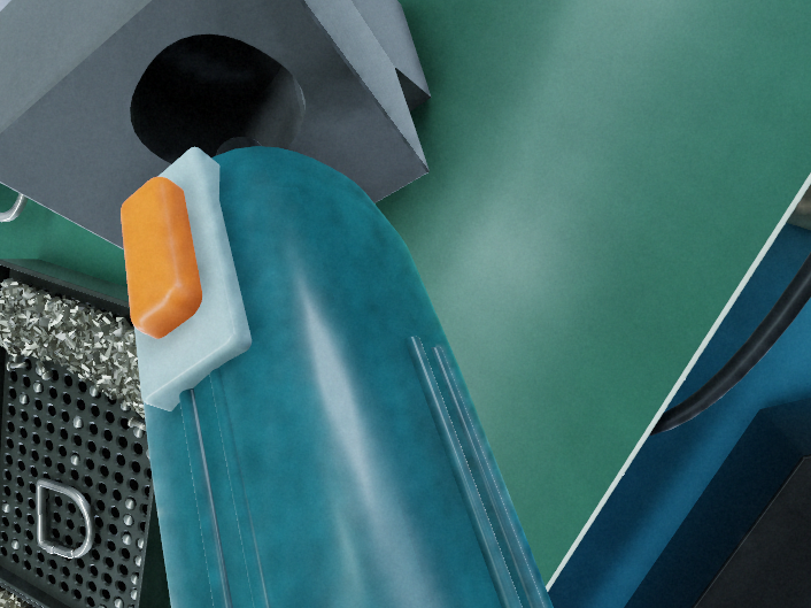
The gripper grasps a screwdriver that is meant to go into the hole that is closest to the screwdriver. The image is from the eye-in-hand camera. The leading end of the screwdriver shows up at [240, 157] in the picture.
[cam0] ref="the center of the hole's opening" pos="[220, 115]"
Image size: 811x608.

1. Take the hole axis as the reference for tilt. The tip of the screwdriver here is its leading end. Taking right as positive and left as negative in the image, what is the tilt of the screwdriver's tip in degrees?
-4°

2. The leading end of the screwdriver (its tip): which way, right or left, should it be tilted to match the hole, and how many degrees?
Right, 4°

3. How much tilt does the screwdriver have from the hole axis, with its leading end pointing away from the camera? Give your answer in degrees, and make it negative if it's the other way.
6

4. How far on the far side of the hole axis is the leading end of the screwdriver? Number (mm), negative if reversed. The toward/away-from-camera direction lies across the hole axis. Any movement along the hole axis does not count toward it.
6.9

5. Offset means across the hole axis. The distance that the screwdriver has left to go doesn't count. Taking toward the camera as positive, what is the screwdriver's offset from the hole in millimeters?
-6.9 mm

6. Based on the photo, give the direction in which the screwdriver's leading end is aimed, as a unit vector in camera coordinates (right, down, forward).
[-0.27, -0.82, 0.51]

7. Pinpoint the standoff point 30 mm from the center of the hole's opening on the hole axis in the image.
[240, 258]

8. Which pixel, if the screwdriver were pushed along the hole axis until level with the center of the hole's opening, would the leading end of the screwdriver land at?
[239, 146]

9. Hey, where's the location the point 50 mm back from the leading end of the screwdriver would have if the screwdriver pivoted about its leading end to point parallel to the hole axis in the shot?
[280, 415]

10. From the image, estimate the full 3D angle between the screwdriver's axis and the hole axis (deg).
7°
